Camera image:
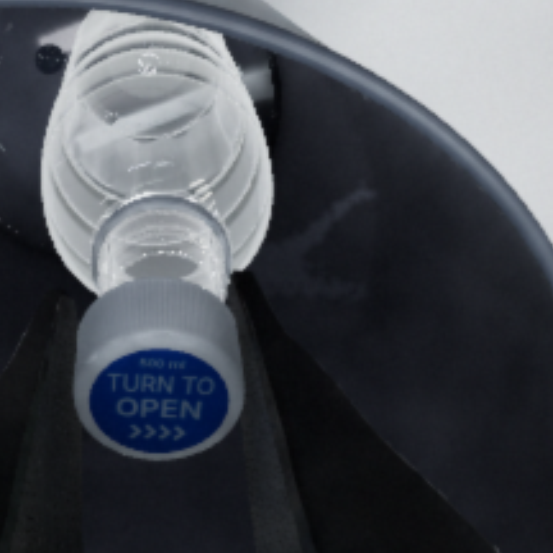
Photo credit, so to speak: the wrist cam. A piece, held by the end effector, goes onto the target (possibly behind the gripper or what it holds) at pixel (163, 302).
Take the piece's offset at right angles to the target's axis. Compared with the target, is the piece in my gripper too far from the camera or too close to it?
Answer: It's too far from the camera.

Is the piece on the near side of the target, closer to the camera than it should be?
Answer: No

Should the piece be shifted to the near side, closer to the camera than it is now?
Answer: Yes

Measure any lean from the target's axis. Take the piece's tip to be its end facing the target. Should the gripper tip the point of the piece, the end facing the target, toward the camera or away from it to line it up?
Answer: Away from it

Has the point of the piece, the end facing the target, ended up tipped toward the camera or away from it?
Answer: Toward the camera

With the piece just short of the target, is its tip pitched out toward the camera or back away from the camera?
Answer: Out toward the camera

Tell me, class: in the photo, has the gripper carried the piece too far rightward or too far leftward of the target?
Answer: It has carried it too far leftward.

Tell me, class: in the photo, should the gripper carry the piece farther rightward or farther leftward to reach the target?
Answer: It should carry it farther rightward.

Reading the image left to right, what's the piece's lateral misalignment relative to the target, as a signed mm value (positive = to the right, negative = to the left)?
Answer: -1 mm
